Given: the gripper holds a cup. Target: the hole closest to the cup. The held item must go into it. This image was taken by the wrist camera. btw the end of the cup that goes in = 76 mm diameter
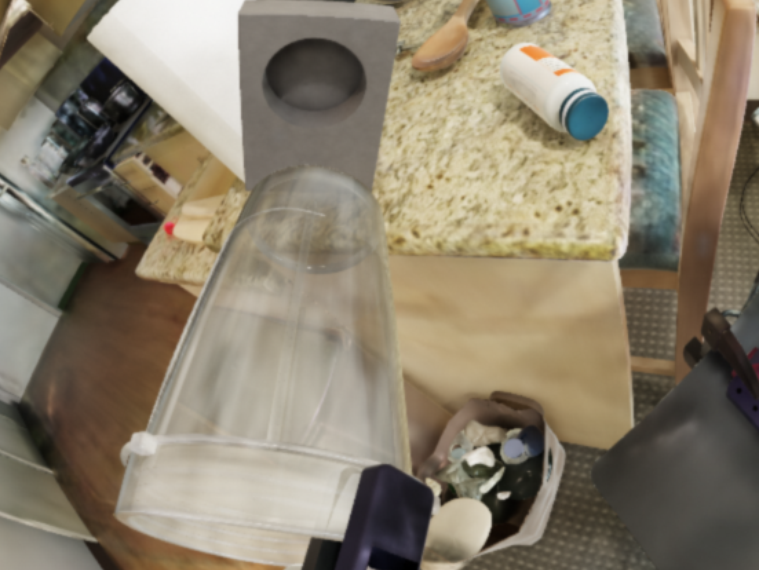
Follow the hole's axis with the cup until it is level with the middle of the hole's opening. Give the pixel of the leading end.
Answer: (314, 81)

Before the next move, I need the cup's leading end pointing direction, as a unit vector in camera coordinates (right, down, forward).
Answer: [0.07, -0.75, 0.65]

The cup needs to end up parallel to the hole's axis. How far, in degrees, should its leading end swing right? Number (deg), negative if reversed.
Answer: -6

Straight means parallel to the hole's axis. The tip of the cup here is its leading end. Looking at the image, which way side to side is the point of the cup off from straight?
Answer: Right

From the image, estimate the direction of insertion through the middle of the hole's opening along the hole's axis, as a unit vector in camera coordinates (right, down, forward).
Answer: [-0.04, -0.78, 0.63]

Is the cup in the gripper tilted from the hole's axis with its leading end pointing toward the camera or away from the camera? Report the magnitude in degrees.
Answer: away, 2°

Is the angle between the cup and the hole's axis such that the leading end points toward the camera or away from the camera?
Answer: away

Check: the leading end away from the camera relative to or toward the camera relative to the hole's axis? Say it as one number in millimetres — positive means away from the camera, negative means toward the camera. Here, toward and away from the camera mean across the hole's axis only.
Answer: -3.8

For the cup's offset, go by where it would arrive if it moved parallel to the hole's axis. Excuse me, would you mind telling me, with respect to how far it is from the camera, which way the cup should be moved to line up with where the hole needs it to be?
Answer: Farther from the camera

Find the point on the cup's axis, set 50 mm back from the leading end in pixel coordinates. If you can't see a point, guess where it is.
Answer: (302, 294)

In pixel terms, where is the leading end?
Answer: (313, 219)

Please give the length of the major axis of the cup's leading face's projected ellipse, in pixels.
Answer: 136 px

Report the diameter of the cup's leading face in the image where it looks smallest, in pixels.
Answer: 102 px

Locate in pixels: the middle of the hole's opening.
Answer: (314, 85)
